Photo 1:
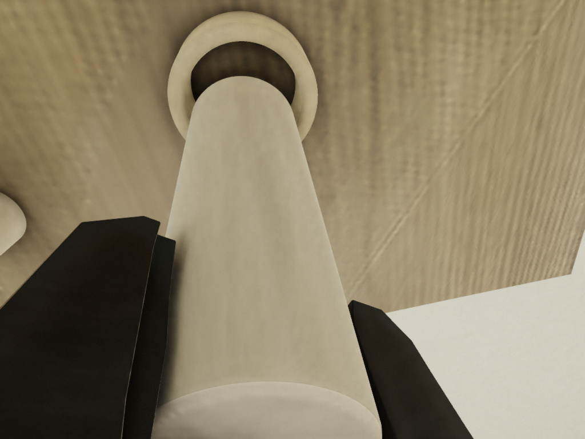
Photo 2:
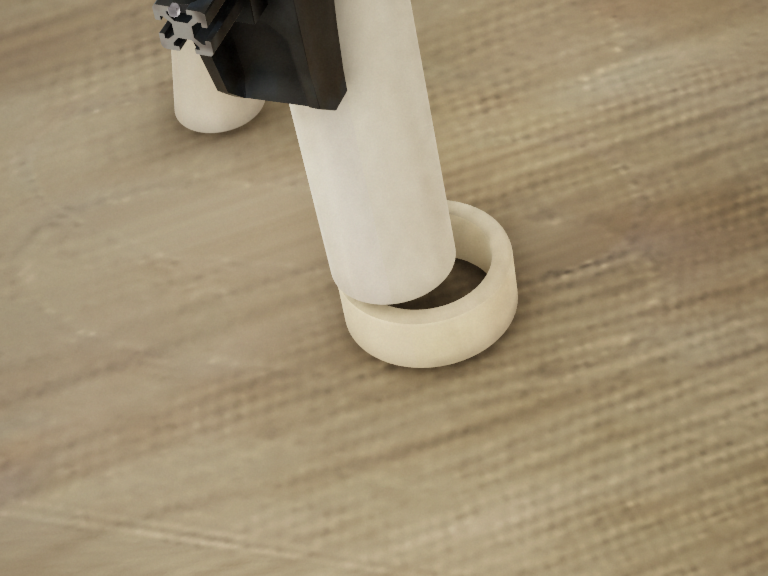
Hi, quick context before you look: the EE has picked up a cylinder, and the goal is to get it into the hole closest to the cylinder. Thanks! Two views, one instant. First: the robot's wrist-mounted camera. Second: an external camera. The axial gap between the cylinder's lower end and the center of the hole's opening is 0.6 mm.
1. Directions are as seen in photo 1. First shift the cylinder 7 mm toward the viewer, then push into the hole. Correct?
Yes. It's already straight, so go ahead.
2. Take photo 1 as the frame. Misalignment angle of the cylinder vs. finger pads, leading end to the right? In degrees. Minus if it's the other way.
2
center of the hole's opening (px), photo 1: (244, 103)
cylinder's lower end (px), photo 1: (243, 127)
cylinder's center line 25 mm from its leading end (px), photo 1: (243, 171)
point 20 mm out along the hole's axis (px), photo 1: (244, 132)
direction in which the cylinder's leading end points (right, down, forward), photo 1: [-0.09, -0.59, 0.81]
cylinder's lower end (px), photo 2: (393, 259)
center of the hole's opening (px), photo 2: (423, 257)
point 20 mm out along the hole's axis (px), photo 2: (412, 194)
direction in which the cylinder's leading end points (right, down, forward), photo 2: [0.15, 0.70, 0.69]
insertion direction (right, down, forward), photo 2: [0.14, 0.70, 0.70]
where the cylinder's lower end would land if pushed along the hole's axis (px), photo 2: (393, 261)
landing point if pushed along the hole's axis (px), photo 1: (243, 126)
